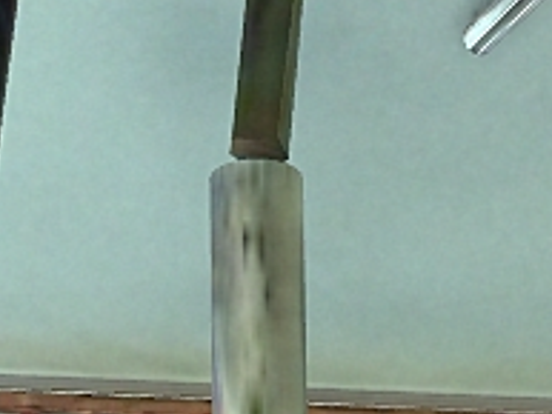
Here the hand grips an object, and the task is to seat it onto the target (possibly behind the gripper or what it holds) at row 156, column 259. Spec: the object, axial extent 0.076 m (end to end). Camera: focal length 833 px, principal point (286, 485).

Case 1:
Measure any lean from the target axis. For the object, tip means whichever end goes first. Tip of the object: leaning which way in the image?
Left
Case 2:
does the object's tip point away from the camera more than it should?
no
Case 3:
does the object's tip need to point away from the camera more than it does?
yes
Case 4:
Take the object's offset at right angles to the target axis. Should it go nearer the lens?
No
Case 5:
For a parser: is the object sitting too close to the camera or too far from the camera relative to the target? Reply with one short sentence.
It is too close to the camera.
